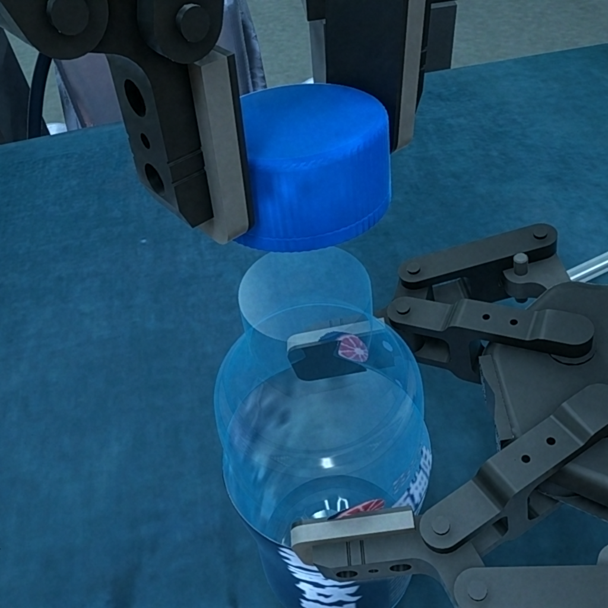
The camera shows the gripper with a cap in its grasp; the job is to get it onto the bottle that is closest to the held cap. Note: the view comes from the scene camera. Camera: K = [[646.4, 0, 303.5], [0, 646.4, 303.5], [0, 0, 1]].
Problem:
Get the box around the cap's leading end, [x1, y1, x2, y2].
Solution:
[213, 159, 390, 253]

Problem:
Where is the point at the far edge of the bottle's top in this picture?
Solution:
(299, 242)

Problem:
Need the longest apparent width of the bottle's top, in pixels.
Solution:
133 px

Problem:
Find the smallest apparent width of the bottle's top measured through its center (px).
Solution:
98 px

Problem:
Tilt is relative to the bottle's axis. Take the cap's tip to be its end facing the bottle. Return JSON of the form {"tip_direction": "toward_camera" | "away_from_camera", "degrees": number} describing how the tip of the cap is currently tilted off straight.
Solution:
{"tip_direction": "toward_camera", "degrees": 10.1}

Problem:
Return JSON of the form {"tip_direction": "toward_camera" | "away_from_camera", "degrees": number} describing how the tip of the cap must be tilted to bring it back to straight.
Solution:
{"tip_direction": "away_from_camera", "degrees": 10.1}

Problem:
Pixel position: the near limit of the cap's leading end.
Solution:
(307, 252)

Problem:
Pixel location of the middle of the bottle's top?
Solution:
(304, 289)

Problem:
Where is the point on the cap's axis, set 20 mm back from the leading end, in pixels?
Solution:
(291, 118)

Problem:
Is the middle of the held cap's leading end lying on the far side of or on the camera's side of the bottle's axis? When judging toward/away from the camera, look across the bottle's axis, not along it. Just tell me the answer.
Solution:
Far side

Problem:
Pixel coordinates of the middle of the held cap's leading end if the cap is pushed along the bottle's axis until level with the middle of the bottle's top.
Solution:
(309, 274)

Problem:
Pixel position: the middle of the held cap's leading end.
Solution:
(301, 201)

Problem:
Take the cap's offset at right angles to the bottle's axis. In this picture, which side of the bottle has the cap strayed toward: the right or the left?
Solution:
It has strayed toward the right.

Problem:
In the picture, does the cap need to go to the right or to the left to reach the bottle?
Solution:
It needs to go to the left.

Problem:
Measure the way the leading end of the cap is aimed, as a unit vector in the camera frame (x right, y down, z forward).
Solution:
[0.11, 0.77, 0.63]
